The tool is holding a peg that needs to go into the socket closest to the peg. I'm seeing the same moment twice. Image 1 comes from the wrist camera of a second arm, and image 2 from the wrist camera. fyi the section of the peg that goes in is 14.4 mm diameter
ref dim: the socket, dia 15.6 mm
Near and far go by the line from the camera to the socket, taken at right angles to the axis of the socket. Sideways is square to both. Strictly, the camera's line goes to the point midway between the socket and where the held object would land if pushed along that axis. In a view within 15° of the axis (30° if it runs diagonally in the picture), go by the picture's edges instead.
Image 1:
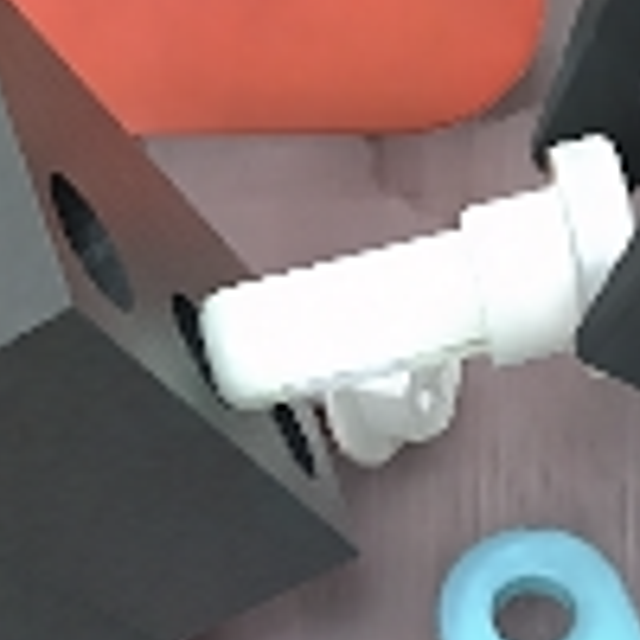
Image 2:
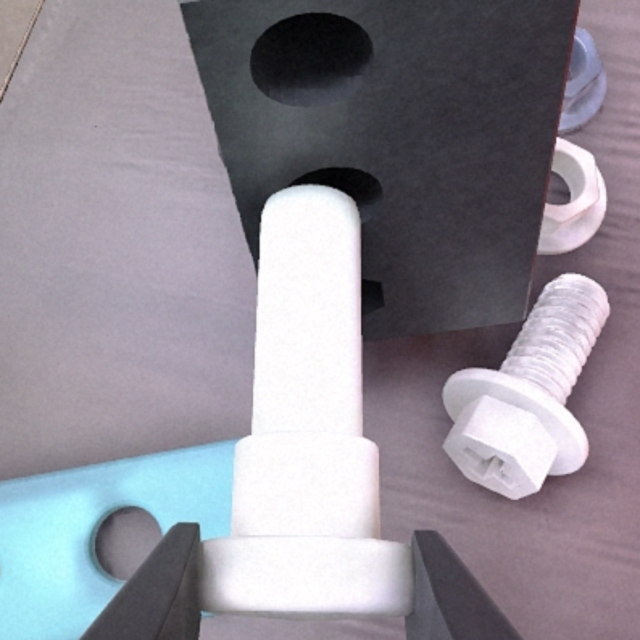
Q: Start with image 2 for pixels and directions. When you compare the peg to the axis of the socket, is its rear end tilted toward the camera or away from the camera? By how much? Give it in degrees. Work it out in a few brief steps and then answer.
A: If it were straight, the peg would be seen about 51° from end-on
It's seen about 63° from end-on
Its rear end leans 63 - 51 = 12° away from the camera, so its leading end points toward the camera
Final answer: away, 12°
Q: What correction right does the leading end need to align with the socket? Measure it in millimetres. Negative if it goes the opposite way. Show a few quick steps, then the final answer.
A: Leading end at (310, 201), socket at (332, 201)
Gap along the axis ≈ 1.8 mm
Pushed straight in, it lands at (309, 192)
Its miss has a component of 21.0 px left
Scale that way ≈ 6.67 px/mm
Offset = 21.0 / 6.67 = 3.1 mm
Final answer: 3.1
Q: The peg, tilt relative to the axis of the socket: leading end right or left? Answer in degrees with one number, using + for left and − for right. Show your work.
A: Leading end at (310, 201)
50 mm back along its center line: (304, 563)
If it were straight, that would be at (352, 543)
The difference has a component of 53.0 px left
At about 8.49 px/mm, that's 53.0 / 8.49 = 6.2 mm
Its rear end leans asin(6.2 / 50) = 7° that way, so its leading end points right
Final answer: -7
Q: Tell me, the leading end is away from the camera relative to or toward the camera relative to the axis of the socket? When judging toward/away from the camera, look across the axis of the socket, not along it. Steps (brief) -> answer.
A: Image 2: leading end at (310, 201), socket at (332, 201)
Image 1: leading end at (214, 356), socket at (205, 351)
Let g be the gap along the axis, d the offset away from image 2's camera, and s the offset to the right in image 2
s ≈ -3.1 mm
In image 2 it looks -0.4 mm out along the axis: 0.78 g + 0.63 d + 0.01 s = -0.4
In image 1 it looks 0.7 mm out along the axis: 0.97 g + 0.21 d + 0.14 s = 0.7
Solving: g = 1.8 mm, d = -2.8 mm
Final answer: toward
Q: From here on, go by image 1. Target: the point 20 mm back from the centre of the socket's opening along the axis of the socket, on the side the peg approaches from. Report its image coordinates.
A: (336, 281)
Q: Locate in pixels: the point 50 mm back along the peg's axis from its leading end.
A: (585, 263)
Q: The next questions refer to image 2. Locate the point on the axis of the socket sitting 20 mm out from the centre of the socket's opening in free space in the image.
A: (347, 313)
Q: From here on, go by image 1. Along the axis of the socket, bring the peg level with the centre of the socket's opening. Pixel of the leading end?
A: (203, 363)
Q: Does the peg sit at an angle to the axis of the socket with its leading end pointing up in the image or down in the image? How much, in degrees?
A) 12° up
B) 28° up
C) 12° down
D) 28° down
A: A
